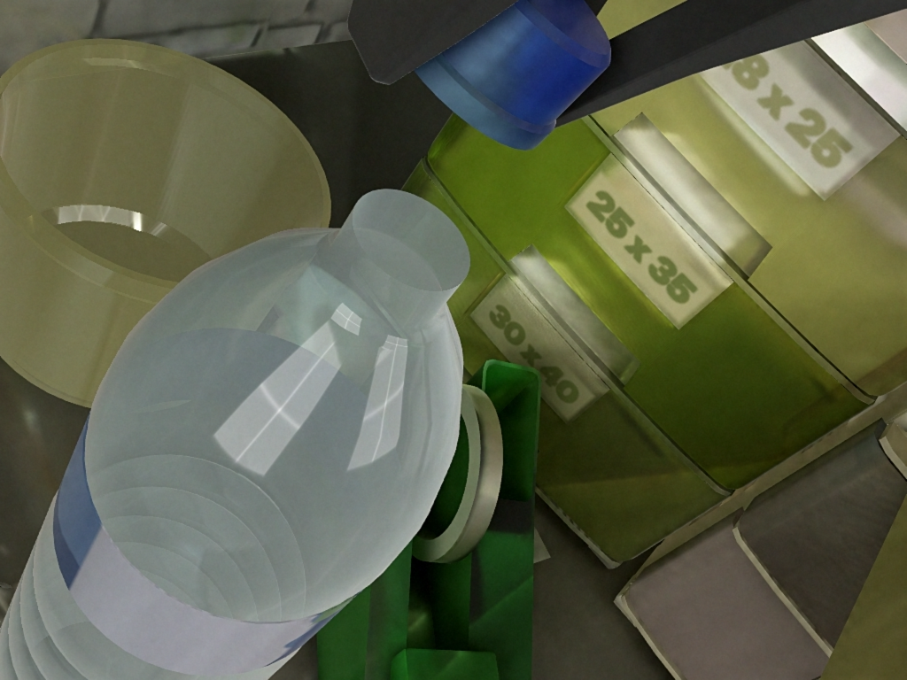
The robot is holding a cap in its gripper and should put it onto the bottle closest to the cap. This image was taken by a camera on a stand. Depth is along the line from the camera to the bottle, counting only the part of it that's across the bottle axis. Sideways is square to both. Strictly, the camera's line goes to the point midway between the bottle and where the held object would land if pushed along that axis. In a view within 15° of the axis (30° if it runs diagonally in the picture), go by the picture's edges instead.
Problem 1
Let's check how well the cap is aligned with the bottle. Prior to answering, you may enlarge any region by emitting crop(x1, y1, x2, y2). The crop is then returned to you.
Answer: crop(170, 0, 590, 420)
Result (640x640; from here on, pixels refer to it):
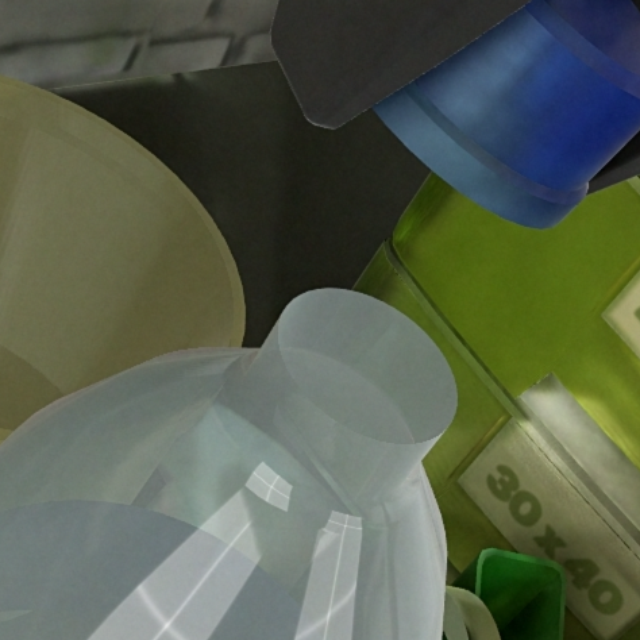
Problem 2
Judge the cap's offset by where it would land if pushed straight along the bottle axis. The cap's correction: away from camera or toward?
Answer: Toward the camera.
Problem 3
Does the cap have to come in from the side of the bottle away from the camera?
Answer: Yes
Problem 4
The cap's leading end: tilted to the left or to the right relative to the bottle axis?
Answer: left
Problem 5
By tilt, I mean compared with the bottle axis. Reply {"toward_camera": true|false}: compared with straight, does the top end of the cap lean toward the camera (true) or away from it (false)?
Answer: {"toward_camera": false}
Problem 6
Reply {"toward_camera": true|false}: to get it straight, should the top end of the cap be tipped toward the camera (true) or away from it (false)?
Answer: {"toward_camera": true}
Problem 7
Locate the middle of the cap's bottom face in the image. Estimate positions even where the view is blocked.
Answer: (452, 112)
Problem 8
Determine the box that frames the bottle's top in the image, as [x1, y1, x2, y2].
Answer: [277, 289, 457, 444]
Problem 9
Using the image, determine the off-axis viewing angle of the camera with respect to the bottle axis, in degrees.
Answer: 51.1
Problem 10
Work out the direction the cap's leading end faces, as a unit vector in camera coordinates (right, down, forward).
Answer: [-0.63, 0.57, 0.52]
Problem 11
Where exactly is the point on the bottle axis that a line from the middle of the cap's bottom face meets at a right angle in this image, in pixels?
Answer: (501, 175)
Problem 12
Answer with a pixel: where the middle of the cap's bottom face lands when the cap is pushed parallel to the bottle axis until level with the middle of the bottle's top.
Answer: (328, 305)
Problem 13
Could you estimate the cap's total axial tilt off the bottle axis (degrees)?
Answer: 12.8
